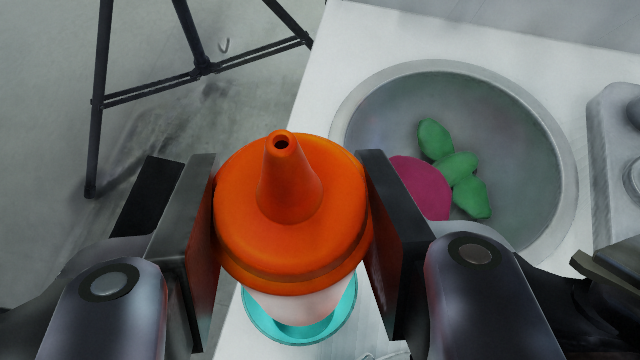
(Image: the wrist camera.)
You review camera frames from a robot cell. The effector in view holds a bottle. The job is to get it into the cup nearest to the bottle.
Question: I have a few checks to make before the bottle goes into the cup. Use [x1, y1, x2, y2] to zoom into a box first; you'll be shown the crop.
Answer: [150, 20, 490, 360]
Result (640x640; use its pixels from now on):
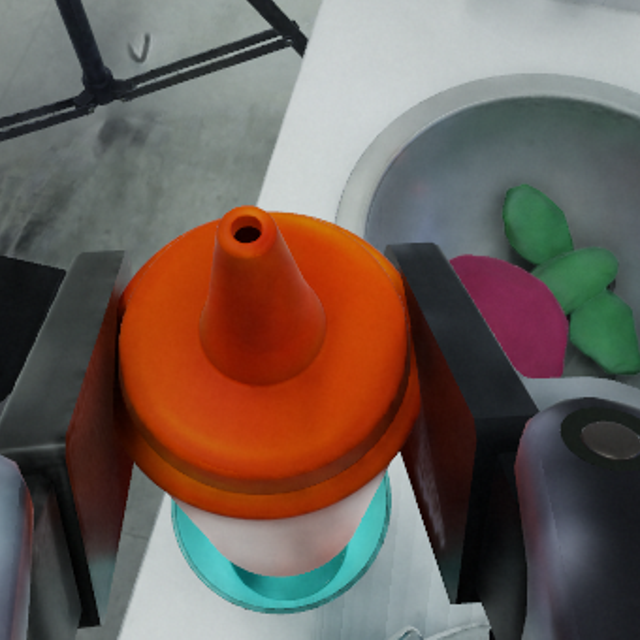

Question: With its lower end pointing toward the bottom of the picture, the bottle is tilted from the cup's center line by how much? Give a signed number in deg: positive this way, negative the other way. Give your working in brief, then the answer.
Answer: Lower end at [281, 488]
50 mm back along its center line: [275, 430]
If it were straight, that would be at [273, 424]
The difference has a component of 6.1 px toward the bottom of the picture
At about 6.5 px/mm, that's 6.1 / 6.5 = 0.9 mm
Its rear end leans asin(0.9 / 50) = 1° that way, so its lower end points toward the top of the picture
So: -1
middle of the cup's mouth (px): [281, 495]
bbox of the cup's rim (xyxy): [176, 394, 386, 607]
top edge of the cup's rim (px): [283, 393]
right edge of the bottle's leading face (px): [365, 488]
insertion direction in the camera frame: [-0.02, 0.42, 0.91]

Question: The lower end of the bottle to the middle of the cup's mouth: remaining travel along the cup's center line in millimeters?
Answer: Hard to tell when looking along the axis: about 0 to 13 mm. A side view would help.
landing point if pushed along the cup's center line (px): [282, 494]
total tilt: 1°
